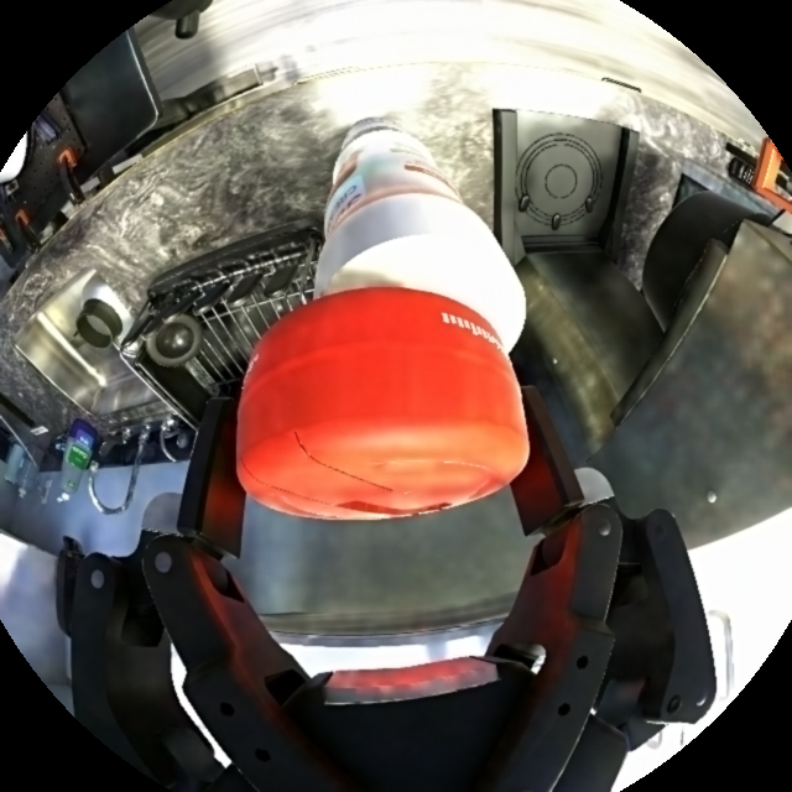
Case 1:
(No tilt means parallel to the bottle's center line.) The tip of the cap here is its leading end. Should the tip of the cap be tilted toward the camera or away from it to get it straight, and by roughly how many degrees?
Away from the camera, 5°
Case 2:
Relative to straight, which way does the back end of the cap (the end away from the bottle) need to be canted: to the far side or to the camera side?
Camera side
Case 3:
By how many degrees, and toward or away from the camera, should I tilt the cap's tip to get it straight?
5 degrees, away from the camera.
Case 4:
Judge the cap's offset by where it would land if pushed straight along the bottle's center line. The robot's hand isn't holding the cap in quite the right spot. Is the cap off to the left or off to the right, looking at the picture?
It's off to the left.
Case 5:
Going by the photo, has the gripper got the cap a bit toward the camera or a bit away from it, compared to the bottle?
A bit away from the camera, 6 mm.
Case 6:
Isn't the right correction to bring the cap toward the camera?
Yes
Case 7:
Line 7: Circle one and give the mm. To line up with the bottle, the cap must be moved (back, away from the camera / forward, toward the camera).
Forward, toward the camera, 6 mm
